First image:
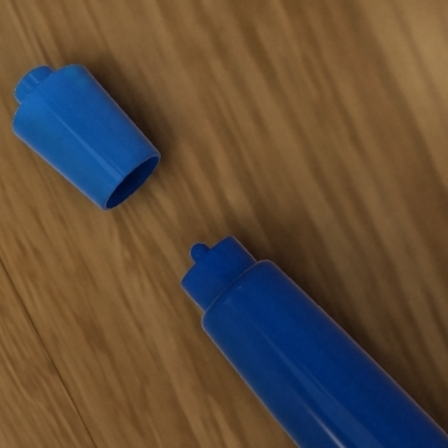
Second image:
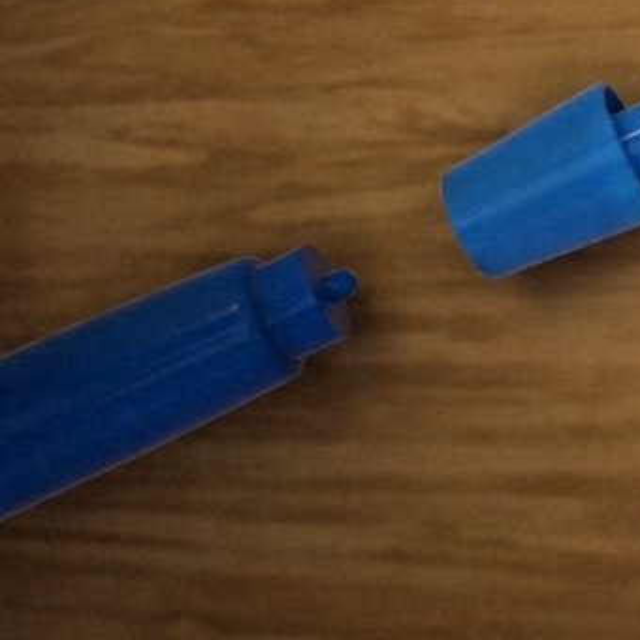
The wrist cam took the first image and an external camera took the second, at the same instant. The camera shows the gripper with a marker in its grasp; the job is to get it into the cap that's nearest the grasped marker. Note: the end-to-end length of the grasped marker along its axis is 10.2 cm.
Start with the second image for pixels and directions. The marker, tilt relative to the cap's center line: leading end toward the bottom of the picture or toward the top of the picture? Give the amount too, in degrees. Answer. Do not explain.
down, 1°
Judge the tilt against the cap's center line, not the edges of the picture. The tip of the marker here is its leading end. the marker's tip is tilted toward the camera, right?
no
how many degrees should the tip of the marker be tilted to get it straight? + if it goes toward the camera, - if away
+8°
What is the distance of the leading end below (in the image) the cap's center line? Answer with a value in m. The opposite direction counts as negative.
-0.0003
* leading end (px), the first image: (193, 245)
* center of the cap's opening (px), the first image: (132, 182)
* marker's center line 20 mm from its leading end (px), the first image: (274, 334)
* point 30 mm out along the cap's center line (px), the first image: (255, 304)
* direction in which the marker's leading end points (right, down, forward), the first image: [-0.66, -0.67, 0.33]
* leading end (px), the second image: (356, 277)
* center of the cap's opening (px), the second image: (470, 225)
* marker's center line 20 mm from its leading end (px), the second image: (201, 347)
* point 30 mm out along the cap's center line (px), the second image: (253, 329)
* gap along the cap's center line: 0.0155 m
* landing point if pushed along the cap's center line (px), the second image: (469, 223)
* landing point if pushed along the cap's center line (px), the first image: (131, 183)
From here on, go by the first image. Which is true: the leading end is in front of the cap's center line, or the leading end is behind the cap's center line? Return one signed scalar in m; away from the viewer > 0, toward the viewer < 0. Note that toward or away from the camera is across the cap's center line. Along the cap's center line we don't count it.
0.0000
